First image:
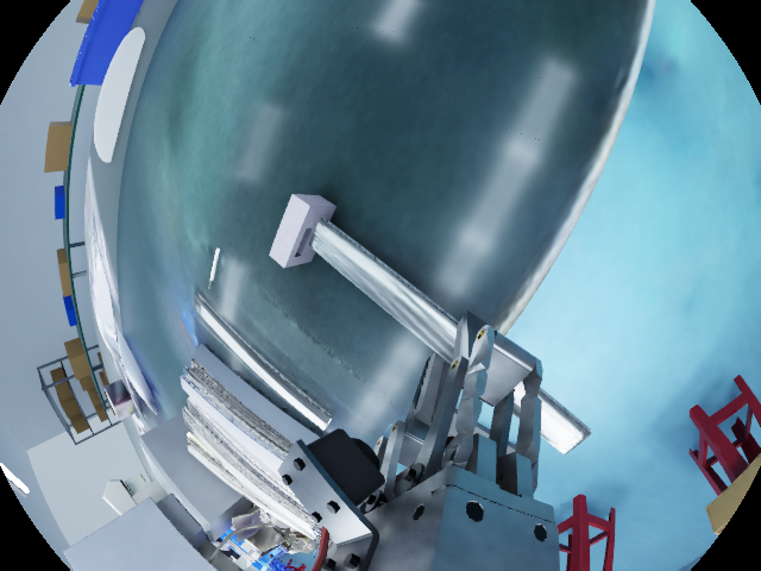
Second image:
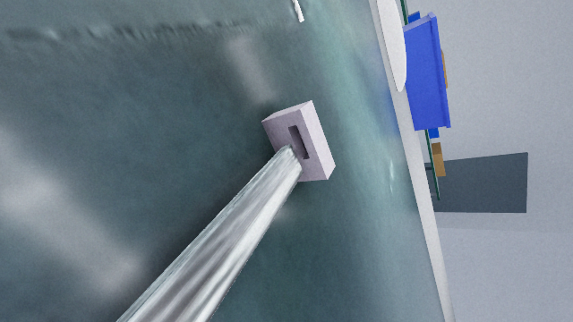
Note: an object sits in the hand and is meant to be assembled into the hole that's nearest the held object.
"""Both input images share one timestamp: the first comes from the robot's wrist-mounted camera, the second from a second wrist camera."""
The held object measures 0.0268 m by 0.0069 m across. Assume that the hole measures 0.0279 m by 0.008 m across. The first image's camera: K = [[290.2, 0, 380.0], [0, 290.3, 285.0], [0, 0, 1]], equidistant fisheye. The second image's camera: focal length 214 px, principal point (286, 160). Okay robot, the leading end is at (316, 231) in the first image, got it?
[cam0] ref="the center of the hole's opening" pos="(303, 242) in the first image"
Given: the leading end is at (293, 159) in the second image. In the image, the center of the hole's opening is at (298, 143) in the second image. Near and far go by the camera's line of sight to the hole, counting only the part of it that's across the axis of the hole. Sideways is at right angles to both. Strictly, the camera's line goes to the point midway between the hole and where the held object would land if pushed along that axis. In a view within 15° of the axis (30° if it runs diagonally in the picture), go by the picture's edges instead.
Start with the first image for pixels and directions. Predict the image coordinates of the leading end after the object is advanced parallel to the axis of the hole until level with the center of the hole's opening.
(314, 230)
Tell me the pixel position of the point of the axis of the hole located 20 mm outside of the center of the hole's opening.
(320, 255)
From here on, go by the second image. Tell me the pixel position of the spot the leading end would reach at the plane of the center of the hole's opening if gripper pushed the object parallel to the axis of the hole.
(295, 157)
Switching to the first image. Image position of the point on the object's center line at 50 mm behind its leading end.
(359, 266)
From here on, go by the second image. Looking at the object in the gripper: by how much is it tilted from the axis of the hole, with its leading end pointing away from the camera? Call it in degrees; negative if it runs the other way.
4
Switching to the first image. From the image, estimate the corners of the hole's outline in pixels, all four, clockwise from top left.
(306, 228), (312, 227), (300, 256), (294, 257)
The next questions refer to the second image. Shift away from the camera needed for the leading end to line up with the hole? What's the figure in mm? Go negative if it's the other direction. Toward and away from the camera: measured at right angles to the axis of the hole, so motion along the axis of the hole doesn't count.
-12.9
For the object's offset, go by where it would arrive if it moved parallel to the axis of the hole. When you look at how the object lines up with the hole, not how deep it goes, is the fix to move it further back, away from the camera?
No
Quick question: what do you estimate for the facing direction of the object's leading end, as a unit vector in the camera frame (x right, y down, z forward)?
[0.39, -0.48, 0.78]
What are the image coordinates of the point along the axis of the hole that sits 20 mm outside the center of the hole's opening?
(286, 155)
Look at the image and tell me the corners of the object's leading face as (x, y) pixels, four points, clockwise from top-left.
(283, 145), (291, 143), (303, 173), (296, 174)
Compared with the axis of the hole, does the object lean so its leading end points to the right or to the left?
Left
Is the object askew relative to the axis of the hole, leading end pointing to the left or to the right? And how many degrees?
Left, 2 degrees
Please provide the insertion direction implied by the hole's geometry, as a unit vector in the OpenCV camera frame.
[0.46, -0.49, 0.74]
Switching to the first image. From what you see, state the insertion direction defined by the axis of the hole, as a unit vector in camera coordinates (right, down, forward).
[-0.78, -0.58, 0.23]
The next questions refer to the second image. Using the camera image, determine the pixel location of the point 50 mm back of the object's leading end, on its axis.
(263, 199)
